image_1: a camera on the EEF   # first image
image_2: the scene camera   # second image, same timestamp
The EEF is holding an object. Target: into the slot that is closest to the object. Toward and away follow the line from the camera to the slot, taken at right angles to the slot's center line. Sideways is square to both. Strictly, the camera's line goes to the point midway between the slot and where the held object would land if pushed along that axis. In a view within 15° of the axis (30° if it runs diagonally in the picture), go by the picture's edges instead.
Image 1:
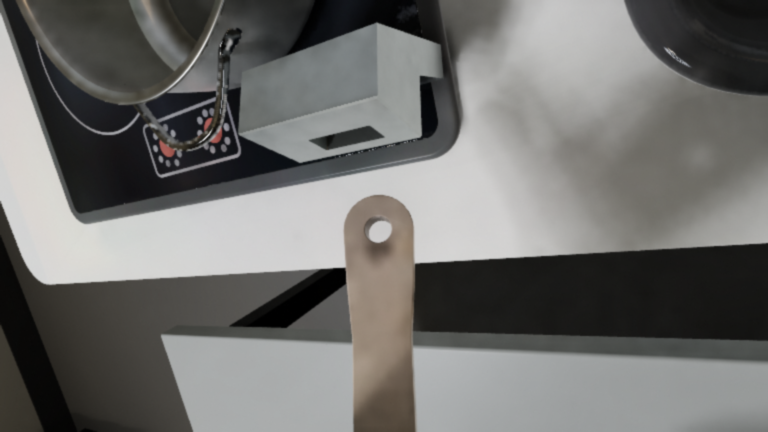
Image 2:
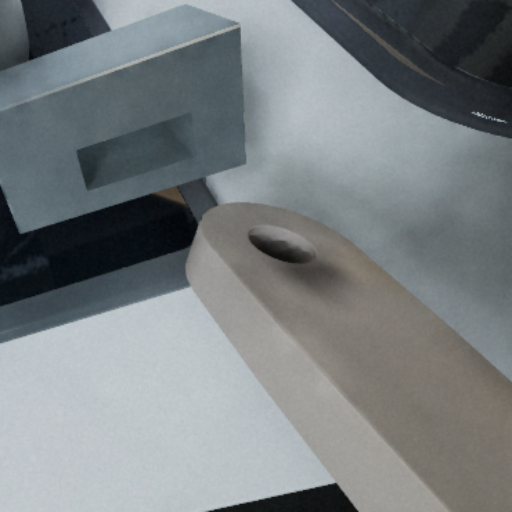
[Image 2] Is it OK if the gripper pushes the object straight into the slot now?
No. Twist the object 21° anticlockwise, as seen from its tail end. Shift the object 4.2 mm to the left and 8.4 mm toward the viewer. Then push it straight in.
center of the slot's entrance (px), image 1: x=346, y=138
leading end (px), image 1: x=379, y=198
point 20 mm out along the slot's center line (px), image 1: x=346, y=206
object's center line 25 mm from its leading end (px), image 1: x=381, y=287
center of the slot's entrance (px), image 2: x=136, y=153
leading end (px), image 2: x=230, y=223
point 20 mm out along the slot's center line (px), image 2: x=186, y=217
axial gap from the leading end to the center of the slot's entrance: 17.3 mm
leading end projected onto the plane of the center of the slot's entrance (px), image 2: x=180, y=168
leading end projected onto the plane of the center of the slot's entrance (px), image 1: x=378, y=141
